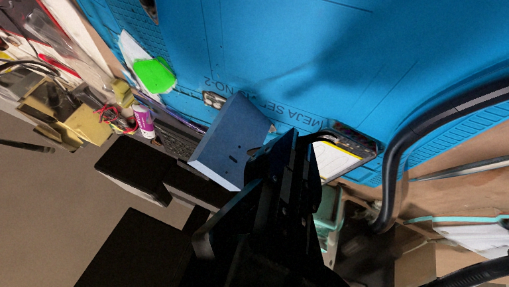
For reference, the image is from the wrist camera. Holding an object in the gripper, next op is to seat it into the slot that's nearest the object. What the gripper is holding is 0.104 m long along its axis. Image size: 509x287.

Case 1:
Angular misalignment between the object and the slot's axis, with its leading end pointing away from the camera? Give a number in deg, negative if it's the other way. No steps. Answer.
5
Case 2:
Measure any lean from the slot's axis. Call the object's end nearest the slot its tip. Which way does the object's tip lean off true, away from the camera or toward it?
Away
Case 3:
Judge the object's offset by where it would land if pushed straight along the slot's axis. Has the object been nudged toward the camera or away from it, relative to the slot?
Away from it
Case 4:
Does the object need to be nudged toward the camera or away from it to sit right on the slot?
Toward it
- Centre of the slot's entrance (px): (233, 159)
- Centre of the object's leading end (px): (248, 153)
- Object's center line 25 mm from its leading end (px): (261, 150)
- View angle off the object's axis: 33 degrees
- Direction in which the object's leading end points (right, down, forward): [-0.56, 0.17, 0.81]
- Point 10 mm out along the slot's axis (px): (237, 158)
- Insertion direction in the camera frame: [-0.62, 0.18, 0.76]
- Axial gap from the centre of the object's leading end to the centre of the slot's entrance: 0.0268 m
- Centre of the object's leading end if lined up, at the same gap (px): (246, 156)
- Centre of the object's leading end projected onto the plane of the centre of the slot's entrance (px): (234, 156)
